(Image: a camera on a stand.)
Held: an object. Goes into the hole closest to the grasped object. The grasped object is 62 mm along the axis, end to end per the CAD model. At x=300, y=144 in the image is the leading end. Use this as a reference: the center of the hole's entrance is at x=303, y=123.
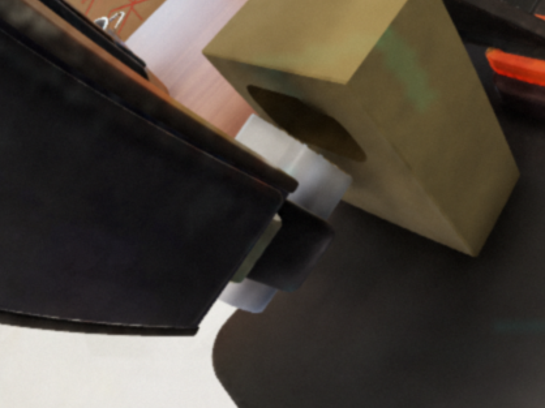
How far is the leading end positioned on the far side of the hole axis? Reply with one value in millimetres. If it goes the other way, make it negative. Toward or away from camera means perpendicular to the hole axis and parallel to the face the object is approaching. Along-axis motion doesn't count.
5.0
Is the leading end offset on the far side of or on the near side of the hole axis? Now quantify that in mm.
far side, 5.0 mm
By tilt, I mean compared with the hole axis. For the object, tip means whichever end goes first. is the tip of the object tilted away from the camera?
no
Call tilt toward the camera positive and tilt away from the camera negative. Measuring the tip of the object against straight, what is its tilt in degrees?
+11°
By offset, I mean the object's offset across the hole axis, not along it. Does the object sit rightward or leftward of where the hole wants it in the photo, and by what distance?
Rightward, 3.2 mm
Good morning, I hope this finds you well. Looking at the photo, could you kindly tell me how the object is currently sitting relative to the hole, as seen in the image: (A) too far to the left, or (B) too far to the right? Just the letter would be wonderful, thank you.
B
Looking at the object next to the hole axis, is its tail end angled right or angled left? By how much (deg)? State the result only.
right, 3°
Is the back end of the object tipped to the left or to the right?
right
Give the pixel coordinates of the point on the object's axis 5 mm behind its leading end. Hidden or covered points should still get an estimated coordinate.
x=291, y=158
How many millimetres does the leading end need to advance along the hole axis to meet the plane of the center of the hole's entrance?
4.3 mm
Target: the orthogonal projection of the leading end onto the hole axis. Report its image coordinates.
x=294, y=134
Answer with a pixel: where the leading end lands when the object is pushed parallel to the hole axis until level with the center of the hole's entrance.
x=309, y=133
